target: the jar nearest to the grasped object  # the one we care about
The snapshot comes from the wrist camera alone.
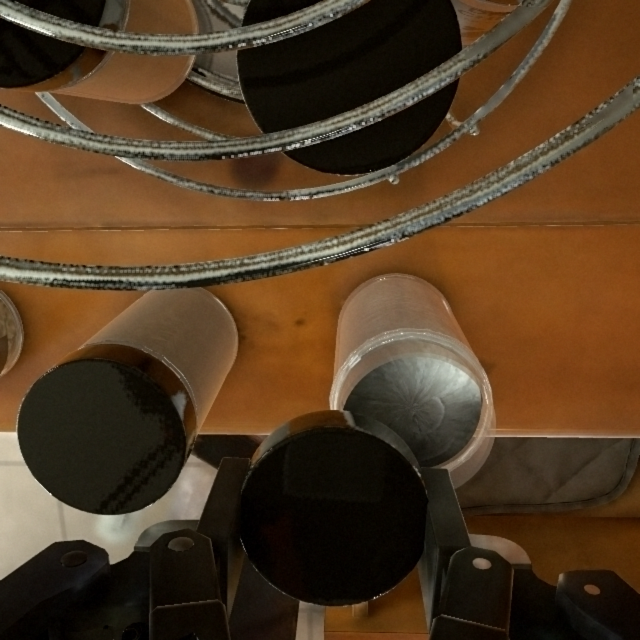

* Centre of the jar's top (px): (415, 428)
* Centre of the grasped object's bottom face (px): (333, 496)
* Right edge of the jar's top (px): (496, 423)
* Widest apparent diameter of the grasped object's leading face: 181 px
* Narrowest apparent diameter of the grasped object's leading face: 168 px
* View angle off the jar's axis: 25°
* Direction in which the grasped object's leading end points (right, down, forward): [0.04, -0.19, 0.98]
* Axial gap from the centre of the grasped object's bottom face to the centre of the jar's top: 9.8 mm
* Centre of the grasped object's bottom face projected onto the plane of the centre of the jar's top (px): (334, 476)
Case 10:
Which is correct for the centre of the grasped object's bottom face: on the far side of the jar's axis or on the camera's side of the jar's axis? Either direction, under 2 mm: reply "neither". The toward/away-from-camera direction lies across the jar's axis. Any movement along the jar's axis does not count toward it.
Far side
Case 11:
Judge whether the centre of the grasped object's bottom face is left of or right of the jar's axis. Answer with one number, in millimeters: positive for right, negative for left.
-21.2
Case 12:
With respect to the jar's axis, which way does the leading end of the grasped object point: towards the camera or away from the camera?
Away
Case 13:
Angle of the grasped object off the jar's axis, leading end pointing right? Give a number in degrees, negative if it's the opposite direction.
-1
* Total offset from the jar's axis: 24.5 mm
